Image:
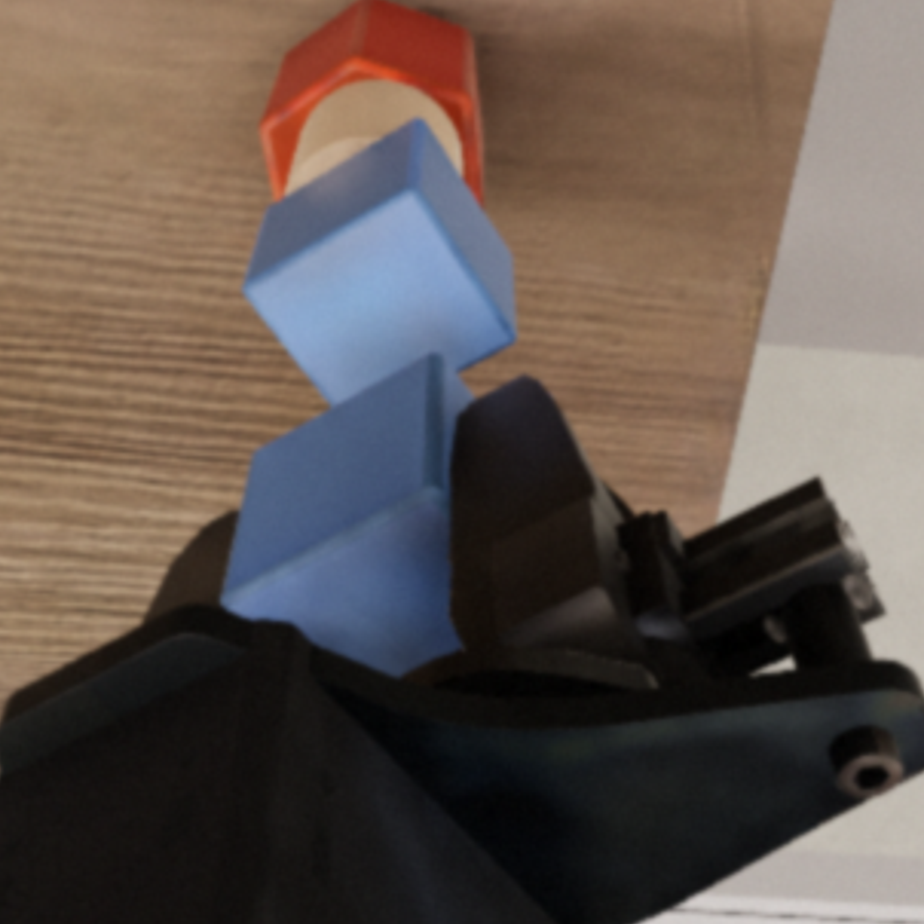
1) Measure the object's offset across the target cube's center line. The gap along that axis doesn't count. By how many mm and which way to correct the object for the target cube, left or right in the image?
5.5 mm left
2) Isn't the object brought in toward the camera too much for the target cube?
No
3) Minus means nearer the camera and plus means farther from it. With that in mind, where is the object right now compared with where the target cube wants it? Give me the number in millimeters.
+8.9 mm
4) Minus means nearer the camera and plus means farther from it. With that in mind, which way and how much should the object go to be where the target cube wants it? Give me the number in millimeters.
-8.9 mm
